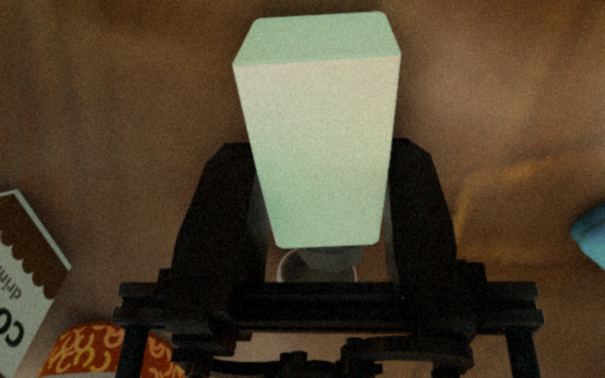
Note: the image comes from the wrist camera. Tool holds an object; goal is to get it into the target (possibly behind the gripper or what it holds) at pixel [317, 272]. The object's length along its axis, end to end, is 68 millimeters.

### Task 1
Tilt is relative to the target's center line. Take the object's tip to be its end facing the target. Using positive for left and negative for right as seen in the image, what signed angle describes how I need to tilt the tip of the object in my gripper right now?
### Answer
9°

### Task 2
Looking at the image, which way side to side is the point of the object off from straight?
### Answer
Right

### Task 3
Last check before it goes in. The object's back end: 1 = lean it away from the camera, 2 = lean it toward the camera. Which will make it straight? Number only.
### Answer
2

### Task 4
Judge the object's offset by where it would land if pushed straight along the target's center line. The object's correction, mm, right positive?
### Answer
-3 mm

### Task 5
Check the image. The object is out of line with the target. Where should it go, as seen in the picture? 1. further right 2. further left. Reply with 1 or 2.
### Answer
2

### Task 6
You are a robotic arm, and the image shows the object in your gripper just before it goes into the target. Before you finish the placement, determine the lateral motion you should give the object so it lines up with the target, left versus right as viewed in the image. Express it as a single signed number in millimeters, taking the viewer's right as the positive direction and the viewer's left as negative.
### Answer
-3 mm

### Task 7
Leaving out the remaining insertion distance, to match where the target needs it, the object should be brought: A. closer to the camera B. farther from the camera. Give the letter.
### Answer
B

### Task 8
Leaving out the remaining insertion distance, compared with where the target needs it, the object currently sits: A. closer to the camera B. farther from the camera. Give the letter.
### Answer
A

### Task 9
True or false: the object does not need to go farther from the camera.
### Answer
False
